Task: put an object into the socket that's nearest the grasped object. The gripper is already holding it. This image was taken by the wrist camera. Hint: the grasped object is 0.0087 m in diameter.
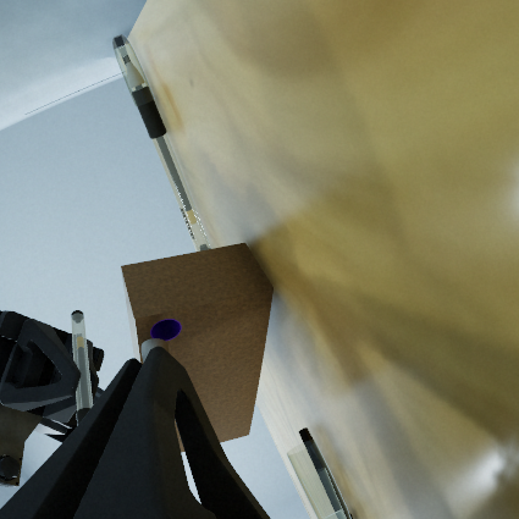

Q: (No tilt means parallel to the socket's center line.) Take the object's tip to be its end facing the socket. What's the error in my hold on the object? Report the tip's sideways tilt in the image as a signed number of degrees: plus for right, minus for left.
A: 11°

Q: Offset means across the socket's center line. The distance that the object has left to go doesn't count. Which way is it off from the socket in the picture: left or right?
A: Left

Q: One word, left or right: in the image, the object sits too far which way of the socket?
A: left

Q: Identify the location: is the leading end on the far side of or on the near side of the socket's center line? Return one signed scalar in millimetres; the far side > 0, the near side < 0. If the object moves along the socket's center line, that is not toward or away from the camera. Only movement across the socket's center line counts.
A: 4.0

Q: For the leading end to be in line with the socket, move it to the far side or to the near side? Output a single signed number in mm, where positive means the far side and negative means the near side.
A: -4.0

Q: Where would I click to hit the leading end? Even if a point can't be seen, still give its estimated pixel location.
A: (155, 346)

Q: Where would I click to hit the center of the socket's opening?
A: (166, 330)

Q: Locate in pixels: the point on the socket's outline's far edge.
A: (168, 339)

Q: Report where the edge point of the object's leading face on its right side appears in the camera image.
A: (168, 344)

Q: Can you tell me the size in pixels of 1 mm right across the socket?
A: 3.2

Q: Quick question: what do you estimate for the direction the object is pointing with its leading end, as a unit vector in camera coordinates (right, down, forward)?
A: [-0.03, -0.64, 0.77]

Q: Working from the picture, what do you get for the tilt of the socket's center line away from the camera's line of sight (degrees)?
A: 48

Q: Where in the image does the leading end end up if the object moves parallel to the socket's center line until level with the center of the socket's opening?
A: (153, 342)
